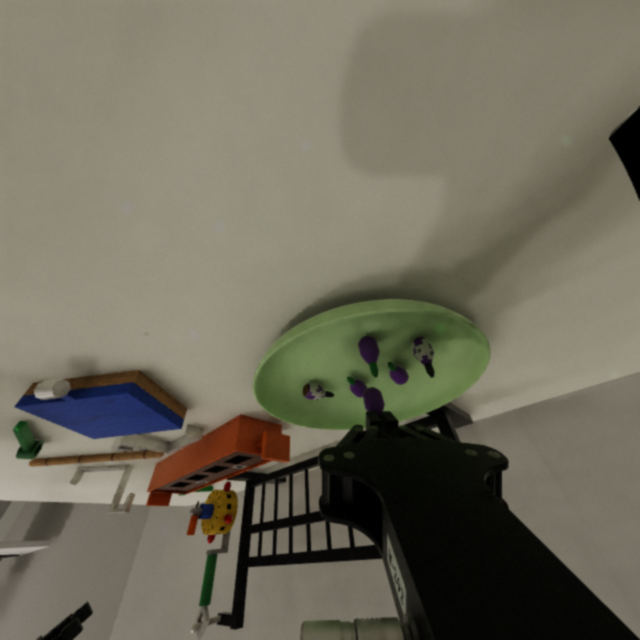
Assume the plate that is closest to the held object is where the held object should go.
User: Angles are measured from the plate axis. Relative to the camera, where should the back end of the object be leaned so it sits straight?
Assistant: Away from the camera
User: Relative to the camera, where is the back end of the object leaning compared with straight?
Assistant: Toward the camera
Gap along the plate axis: 6.4 mm
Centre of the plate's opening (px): (368, 389)
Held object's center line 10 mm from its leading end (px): (373, 401)
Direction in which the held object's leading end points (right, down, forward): [-0.05, -0.65, 0.76]
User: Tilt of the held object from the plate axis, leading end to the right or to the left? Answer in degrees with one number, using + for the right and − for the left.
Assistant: 0
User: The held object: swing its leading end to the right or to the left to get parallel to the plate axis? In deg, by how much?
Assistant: 0 degrees
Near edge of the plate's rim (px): (351, 318)
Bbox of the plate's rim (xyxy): [255, 312, 487, 429]
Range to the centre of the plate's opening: 22.6 cm
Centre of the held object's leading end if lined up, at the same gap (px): (370, 396)
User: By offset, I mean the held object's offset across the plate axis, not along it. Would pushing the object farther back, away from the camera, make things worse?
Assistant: No
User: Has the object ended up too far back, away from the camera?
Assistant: No
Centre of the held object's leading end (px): (371, 390)
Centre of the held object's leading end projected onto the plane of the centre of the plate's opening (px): (369, 383)
